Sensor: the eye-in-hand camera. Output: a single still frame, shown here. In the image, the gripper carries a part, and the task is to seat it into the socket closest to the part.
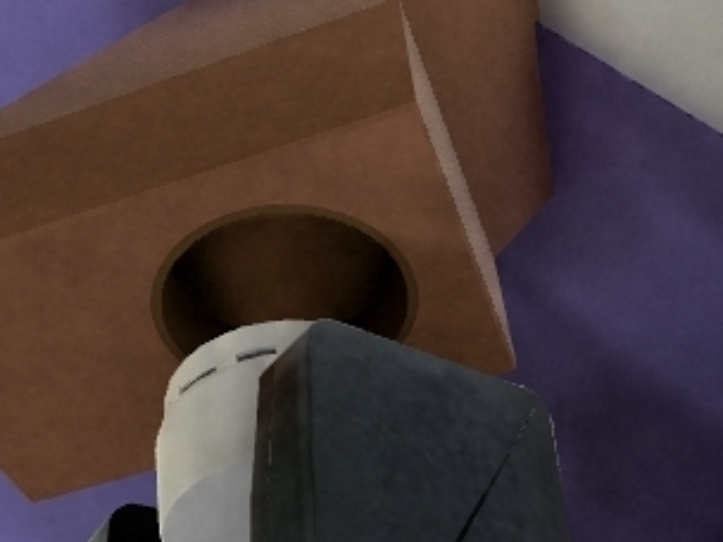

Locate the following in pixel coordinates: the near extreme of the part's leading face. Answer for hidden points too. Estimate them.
x=283, y=318
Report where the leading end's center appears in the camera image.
x=285, y=400
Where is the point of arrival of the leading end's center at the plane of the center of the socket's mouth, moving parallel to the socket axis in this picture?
x=282, y=296
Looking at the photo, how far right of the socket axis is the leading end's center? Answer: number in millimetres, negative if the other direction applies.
-0.2
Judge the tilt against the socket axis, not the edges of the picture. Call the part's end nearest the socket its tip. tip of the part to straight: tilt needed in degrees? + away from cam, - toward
+2°
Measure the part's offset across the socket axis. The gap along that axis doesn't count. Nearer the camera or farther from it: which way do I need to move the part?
Farther from it.
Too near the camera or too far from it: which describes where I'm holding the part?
Too near the camera.
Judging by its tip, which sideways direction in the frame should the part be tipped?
Right
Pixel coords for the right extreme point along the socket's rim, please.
x=408, y=305
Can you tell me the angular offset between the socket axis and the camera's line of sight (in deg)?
44 degrees
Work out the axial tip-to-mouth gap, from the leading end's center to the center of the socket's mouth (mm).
13.1 mm
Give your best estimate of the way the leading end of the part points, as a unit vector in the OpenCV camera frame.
[-0.09, -0.74, 0.66]
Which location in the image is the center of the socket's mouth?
x=285, y=308
